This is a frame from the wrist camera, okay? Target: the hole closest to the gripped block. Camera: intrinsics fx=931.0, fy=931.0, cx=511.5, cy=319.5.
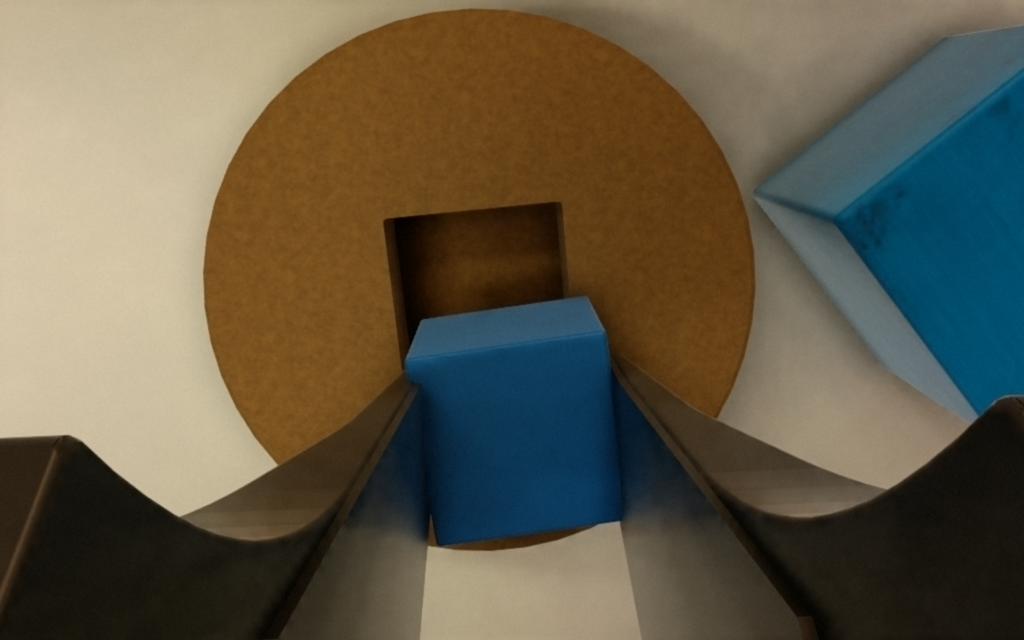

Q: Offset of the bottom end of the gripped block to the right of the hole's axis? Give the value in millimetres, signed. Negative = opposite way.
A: +5.9
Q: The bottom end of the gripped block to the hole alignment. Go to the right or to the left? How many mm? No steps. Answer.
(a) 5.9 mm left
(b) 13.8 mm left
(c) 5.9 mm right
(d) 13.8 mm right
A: a
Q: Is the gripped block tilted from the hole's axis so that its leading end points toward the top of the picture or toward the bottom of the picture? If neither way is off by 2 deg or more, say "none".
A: none
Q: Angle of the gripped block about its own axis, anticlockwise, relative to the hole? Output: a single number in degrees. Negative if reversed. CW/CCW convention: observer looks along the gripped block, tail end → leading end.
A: +3
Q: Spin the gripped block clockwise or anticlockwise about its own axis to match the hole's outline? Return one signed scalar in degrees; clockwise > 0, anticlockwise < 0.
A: +3
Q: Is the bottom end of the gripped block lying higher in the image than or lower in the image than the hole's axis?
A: lower
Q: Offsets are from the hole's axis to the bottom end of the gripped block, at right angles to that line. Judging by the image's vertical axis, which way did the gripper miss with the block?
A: Down
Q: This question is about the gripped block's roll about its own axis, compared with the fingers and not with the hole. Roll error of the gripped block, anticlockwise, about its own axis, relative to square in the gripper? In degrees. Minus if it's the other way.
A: +6
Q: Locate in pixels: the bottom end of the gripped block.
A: (515, 388)
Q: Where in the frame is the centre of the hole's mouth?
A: (481, 298)
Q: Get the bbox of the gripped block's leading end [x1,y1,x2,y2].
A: [420, 295, 608, 477]
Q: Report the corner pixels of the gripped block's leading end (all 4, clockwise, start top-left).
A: (420, 319), (587, 295), (608, 454), (446, 477)
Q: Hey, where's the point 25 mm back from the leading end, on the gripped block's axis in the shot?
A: (518, 434)
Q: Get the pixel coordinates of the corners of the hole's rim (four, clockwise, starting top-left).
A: (382, 218), (561, 201), (576, 374), (404, 391)
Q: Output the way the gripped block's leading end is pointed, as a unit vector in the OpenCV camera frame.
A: [-0.01, -0.21, 0.98]
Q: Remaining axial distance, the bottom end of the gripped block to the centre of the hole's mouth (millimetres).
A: Hard to tell when looking along the axis: roughly 0 to 8 mm. A look from the side would settle it.
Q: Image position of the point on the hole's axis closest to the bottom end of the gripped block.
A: (481, 298)
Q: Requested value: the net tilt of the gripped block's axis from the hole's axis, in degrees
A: 1 deg
